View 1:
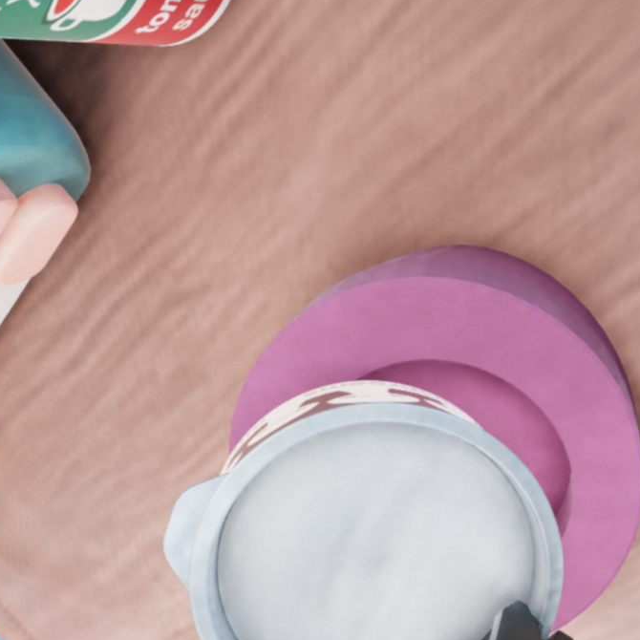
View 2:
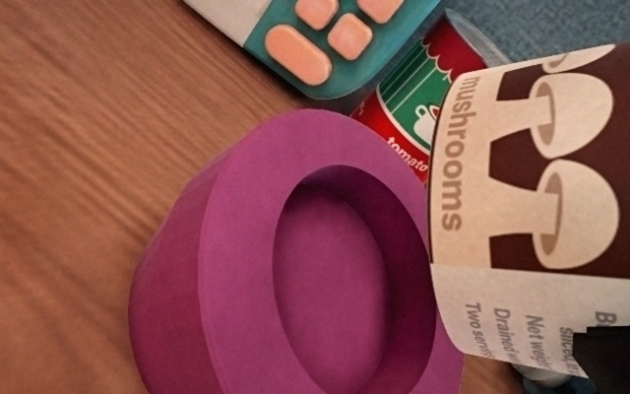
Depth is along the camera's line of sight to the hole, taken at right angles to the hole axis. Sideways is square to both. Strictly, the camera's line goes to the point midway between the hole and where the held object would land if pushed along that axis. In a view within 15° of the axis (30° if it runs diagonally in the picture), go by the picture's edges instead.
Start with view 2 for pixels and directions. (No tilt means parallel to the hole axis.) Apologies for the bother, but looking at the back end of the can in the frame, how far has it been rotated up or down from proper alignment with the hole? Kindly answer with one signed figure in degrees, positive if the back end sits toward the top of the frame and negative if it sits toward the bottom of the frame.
-15°

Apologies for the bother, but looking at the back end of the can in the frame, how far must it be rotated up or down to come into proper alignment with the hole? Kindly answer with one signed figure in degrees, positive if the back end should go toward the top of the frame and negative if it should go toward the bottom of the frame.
+15°

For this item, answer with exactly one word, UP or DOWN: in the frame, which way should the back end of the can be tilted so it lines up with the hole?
UP

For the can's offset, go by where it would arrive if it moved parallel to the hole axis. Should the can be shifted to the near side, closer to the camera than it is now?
Yes

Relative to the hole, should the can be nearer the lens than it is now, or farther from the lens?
Nearer

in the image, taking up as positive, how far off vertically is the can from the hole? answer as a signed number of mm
+9.9 mm

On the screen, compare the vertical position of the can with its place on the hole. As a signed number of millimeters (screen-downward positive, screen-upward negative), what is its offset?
-9.9 mm

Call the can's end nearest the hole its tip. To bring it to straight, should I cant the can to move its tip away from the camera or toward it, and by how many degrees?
Tip away from the camera, 10°

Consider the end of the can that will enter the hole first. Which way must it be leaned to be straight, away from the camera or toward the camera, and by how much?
Away from the camera, 10°
